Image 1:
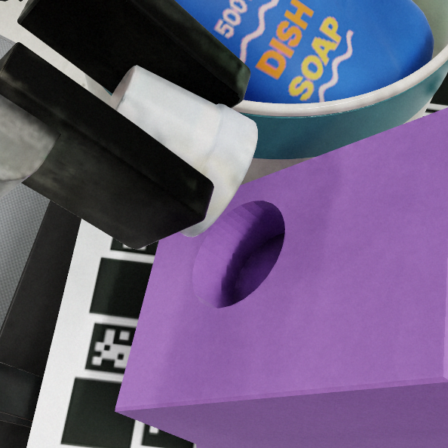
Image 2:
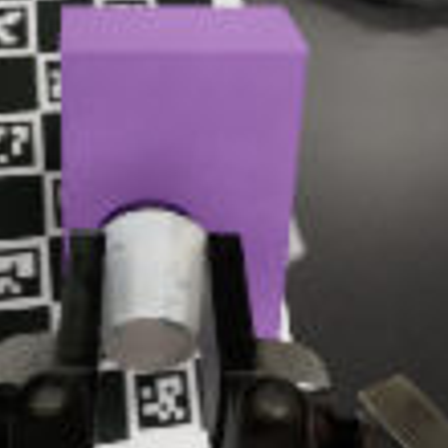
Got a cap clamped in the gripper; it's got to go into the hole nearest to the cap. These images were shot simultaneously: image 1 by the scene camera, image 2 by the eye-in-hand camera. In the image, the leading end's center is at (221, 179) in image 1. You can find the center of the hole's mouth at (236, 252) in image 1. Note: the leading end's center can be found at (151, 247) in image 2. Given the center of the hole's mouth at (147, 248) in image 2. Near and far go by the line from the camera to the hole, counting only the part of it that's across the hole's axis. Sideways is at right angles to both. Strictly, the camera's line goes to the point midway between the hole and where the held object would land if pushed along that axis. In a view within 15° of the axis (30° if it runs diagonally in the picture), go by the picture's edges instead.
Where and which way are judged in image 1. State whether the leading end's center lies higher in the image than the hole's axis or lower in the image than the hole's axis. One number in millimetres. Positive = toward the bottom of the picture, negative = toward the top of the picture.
-10
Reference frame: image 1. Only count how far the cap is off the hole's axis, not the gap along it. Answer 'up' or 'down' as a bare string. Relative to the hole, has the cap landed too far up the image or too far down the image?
up
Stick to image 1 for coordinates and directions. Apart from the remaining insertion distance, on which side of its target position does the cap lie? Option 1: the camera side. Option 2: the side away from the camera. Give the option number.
1
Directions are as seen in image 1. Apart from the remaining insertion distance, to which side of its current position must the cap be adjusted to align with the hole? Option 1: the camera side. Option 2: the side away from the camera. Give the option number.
2
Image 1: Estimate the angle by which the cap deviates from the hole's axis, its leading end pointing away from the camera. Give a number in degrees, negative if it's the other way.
-14.8
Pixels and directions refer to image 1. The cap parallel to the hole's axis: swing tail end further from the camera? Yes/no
No
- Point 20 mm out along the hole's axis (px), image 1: (172, 207)
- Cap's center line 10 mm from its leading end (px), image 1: (175, 152)
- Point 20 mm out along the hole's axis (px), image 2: (153, 301)
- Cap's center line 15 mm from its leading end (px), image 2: (150, 307)
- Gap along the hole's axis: 21 mm
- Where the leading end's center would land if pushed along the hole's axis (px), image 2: (145, 194)
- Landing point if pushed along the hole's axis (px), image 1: (289, 234)
